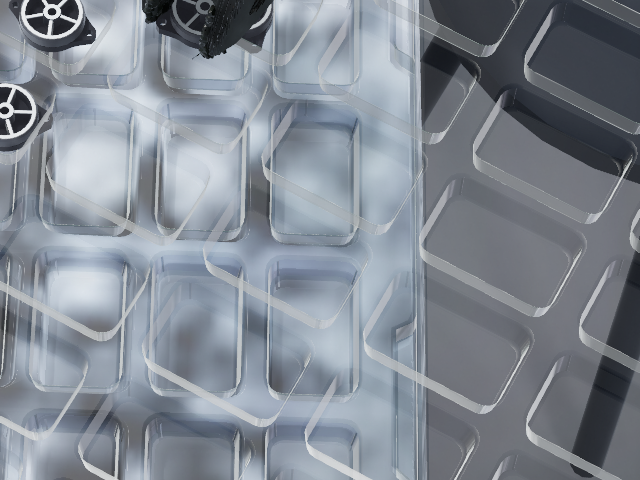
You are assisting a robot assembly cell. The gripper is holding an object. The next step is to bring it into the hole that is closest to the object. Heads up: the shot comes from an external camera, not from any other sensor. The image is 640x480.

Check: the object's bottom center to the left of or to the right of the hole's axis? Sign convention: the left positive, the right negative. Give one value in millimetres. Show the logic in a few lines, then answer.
Bottom at [204, 18], hole at [187, 79]
Gap along the axis ≈ 35.7 mm
Pushed straight in, it lands at [200, 83]
Its miss has a component of 13.0 px to the right
Scale that way ≈ 3.55 px/mm
Offset = 13.0 / 3.55 = 3.7 mm
Answer: -3.7

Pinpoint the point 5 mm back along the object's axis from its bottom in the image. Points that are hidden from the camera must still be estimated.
[204, 9]

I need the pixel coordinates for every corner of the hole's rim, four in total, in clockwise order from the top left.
[146, 11], [275, 77], [229, 149], [99, 81]

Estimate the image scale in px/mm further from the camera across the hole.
3.1

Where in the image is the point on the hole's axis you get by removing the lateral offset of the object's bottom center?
[191, 14]
